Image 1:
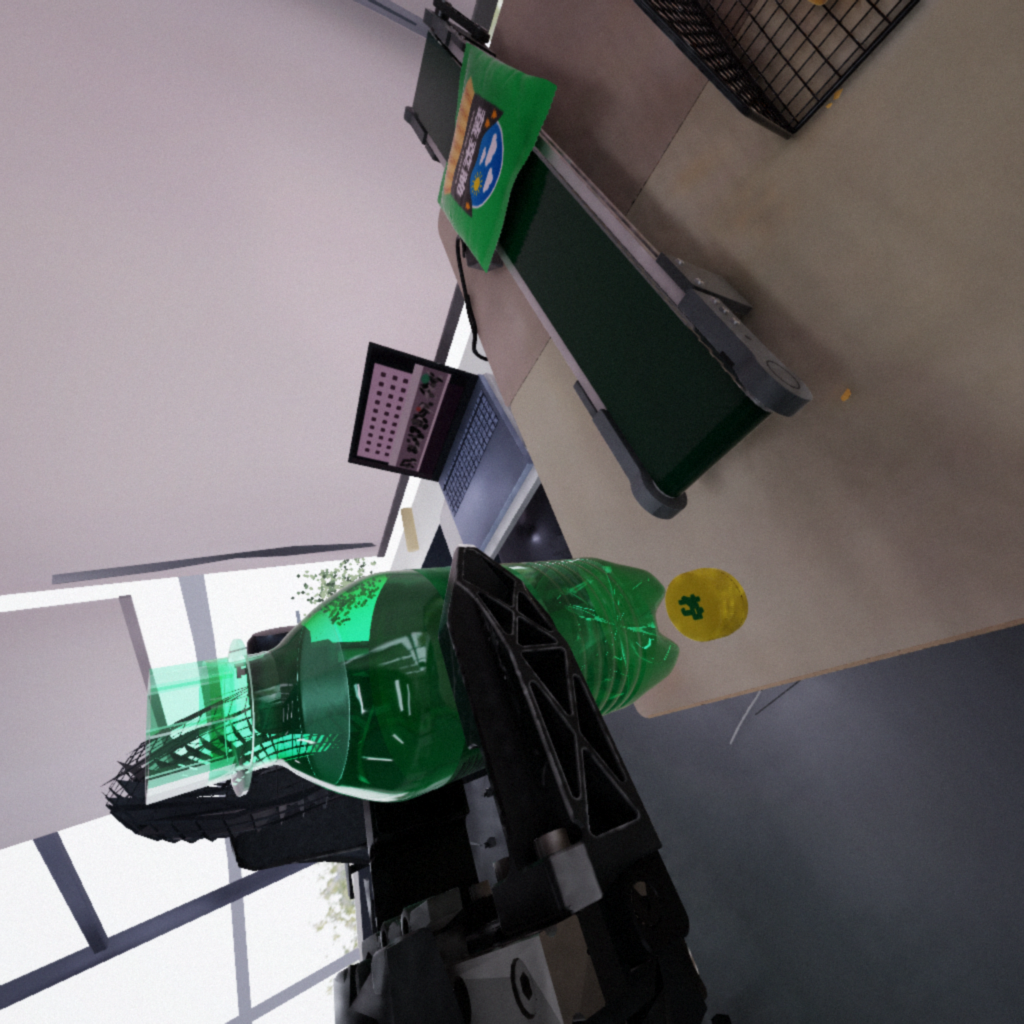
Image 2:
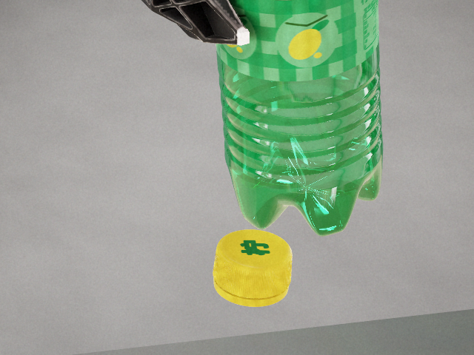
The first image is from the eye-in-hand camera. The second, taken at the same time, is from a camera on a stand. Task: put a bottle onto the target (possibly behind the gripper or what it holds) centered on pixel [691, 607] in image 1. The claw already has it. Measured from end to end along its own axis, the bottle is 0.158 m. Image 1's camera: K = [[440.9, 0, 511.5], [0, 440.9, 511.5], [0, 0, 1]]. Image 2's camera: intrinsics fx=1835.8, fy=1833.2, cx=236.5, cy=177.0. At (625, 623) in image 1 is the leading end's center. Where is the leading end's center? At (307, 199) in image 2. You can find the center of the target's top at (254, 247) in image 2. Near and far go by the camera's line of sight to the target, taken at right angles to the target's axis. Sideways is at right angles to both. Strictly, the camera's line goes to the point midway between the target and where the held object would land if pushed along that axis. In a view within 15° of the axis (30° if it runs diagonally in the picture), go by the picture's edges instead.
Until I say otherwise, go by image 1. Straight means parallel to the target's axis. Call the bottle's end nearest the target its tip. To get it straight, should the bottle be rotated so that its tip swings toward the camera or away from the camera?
Toward the camera
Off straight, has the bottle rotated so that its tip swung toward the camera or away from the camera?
Away from the camera
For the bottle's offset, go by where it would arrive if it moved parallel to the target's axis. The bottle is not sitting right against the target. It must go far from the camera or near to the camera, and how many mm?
Near to the camera, by 18.0 mm.
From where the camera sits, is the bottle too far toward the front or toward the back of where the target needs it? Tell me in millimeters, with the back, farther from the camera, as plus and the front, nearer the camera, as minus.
+18.0 mm
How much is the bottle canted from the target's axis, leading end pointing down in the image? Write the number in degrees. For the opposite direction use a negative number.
1
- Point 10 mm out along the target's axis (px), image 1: (675, 611)
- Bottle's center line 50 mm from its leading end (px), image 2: (299, 86)
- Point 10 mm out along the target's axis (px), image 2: (257, 225)
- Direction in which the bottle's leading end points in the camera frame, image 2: [0.07, 0.83, 0.55]
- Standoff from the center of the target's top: 21.7 mm
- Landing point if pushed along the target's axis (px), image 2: (301, 248)
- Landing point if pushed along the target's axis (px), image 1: (659, 614)
